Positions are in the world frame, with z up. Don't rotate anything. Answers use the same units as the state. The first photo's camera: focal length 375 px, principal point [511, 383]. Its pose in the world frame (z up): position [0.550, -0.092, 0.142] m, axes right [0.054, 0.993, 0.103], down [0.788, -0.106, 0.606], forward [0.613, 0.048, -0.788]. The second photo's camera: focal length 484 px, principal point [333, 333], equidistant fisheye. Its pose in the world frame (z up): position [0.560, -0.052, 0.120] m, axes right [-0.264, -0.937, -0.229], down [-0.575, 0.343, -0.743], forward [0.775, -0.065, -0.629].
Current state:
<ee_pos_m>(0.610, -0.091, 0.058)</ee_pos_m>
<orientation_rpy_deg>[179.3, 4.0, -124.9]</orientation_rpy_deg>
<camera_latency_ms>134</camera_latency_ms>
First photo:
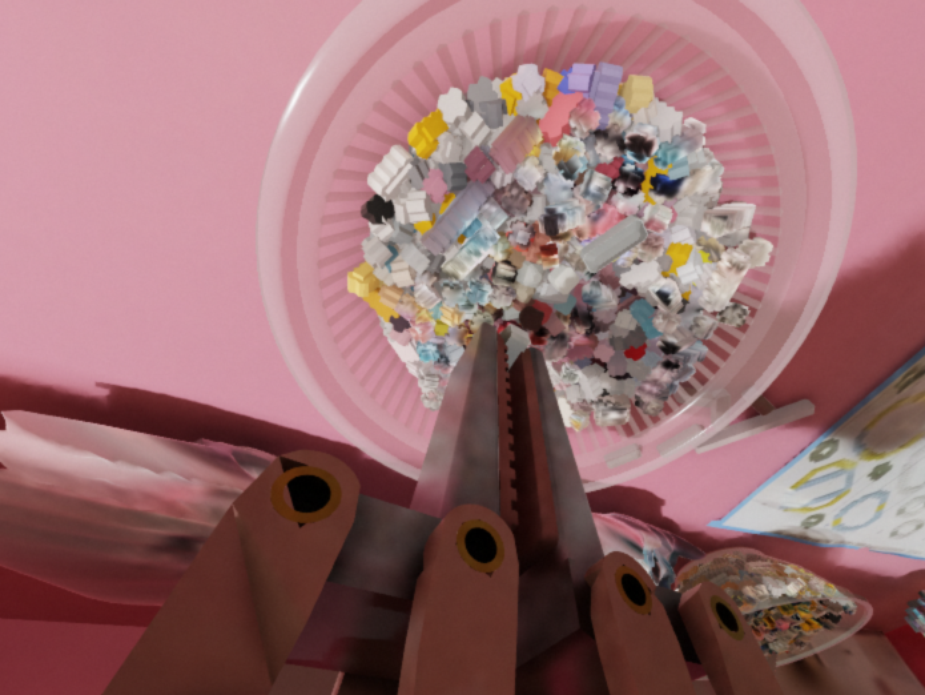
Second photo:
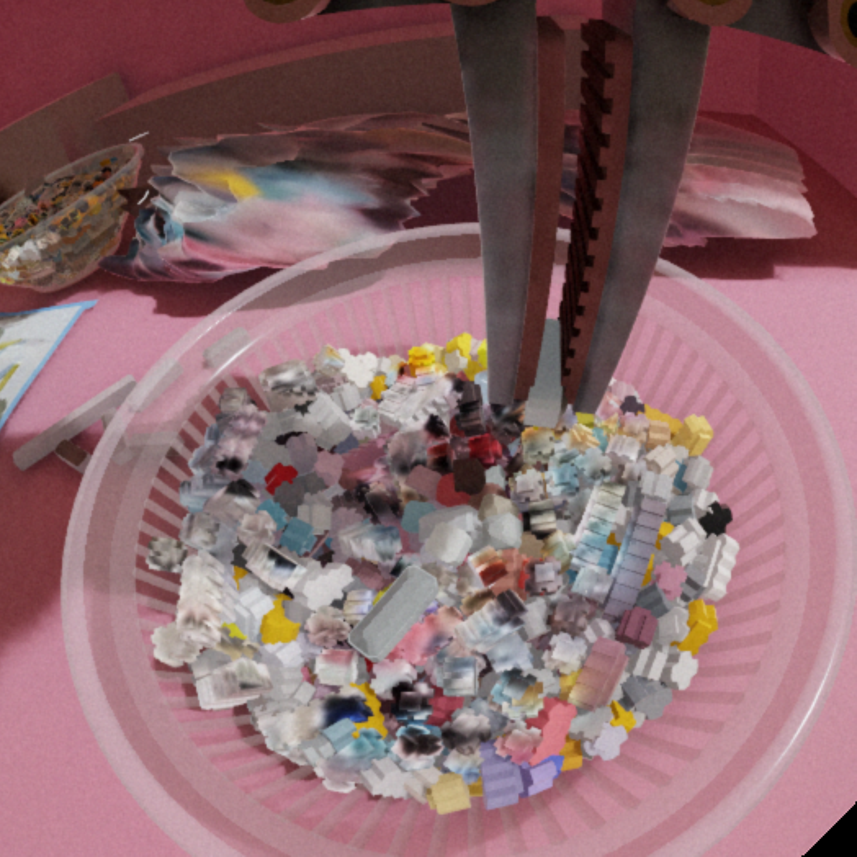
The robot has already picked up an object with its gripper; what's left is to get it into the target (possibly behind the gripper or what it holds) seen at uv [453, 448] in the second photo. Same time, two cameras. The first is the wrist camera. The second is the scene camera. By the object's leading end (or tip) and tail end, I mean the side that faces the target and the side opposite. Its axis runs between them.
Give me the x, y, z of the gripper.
(0.610, -0.091, 0.058)
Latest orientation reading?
[179.3, 4.0, -124.9]
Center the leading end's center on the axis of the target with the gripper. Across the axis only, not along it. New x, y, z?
(0.608, -0.071, 0.058)
